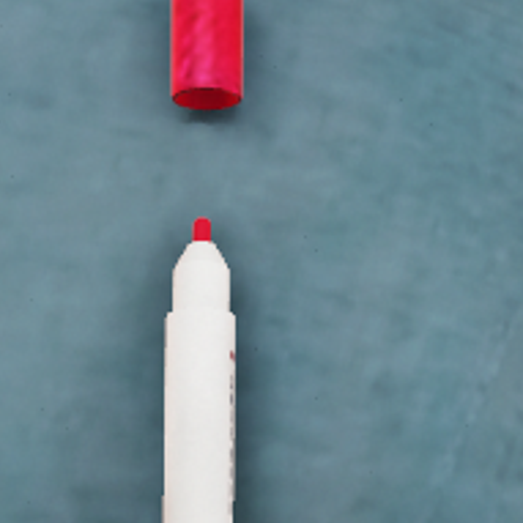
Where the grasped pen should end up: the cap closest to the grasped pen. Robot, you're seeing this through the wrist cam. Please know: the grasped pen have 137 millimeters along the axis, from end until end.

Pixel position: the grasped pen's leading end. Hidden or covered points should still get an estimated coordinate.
(202, 219)

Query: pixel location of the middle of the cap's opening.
(207, 99)

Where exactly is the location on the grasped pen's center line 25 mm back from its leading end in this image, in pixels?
(200, 321)

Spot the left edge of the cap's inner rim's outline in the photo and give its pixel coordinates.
(176, 99)

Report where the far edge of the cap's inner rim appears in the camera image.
(206, 109)

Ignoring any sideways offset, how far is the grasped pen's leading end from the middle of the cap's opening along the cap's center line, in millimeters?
29 mm

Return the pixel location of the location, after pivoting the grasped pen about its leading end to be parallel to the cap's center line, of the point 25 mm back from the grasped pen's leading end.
(202, 327)

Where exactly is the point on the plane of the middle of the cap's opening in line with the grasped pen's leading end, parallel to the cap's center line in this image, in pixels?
(202, 102)

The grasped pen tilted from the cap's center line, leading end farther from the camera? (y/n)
Yes

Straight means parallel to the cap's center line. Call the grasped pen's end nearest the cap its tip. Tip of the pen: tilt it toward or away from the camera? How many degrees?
Toward, 16°

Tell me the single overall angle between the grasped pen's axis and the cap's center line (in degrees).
16
